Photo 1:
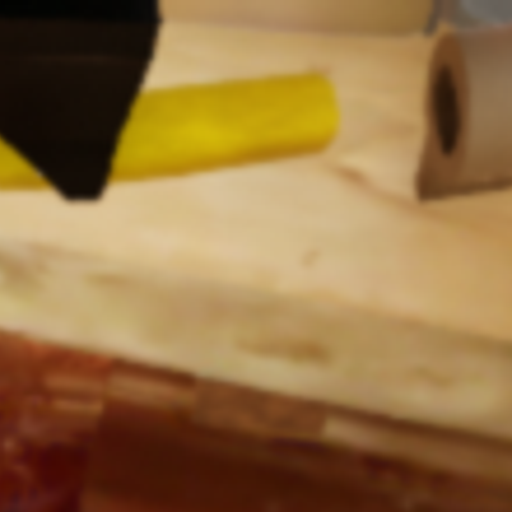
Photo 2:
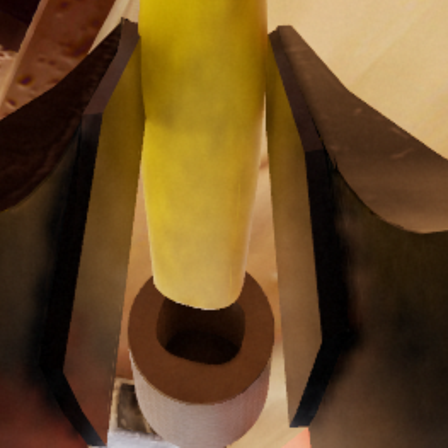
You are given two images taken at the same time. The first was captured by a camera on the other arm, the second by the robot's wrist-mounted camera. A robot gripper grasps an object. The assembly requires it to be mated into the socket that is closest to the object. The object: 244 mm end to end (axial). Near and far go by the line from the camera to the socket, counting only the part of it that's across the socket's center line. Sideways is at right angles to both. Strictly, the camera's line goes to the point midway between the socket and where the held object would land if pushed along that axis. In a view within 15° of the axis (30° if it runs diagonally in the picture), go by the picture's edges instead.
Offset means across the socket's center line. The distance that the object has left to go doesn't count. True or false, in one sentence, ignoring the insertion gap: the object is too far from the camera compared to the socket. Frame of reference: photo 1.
False, it is not too far from the camera.

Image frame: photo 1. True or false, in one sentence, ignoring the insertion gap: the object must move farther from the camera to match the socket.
True, it must move farther from the camera.

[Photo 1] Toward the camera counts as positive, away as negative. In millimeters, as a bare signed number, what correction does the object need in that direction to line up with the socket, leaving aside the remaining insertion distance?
-4.4

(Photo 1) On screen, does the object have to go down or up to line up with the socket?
Down

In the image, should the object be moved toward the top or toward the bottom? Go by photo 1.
Bottom
